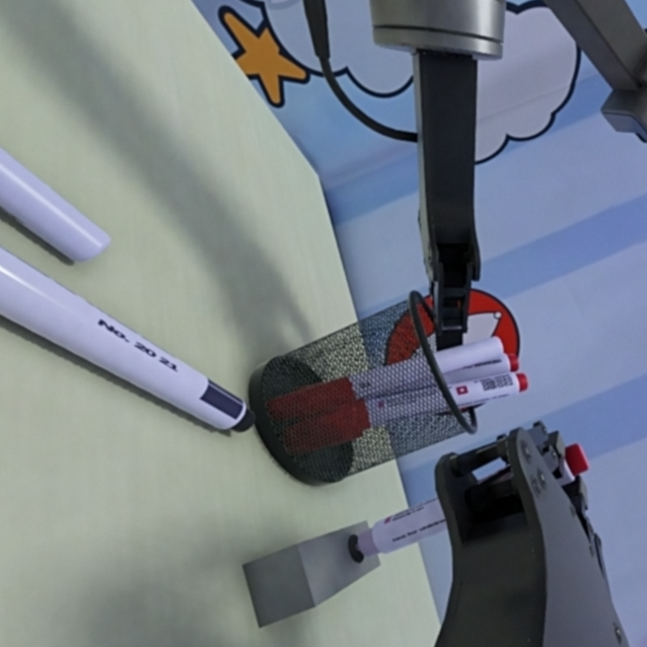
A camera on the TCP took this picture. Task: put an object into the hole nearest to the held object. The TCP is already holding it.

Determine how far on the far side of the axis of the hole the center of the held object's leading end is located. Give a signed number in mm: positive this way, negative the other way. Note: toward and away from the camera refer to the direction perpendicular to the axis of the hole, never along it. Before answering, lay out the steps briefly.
Leading end at [357, 547], hole at [356, 548]
Gap along the axis ≈ 1.4 mm
Pushed straight in, it lands at [354, 548]
Its miss has a component of 1.9 px to the near side
Scale that way ≈ 1.04 px/mm
Offset = 1.9 / 1.04 = 1.8 mm
Answer: -1.8
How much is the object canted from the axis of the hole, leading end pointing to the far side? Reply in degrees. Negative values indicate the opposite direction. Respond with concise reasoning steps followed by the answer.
If it were straight, the object would be seen about 61° from end-on
It's seen about 52° from end-on
Its back end leans 61 - 52 = 9° to the near side, so its leading end points to the far side
Answer: 9
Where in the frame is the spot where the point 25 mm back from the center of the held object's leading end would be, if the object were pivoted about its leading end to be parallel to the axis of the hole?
[401, 530]
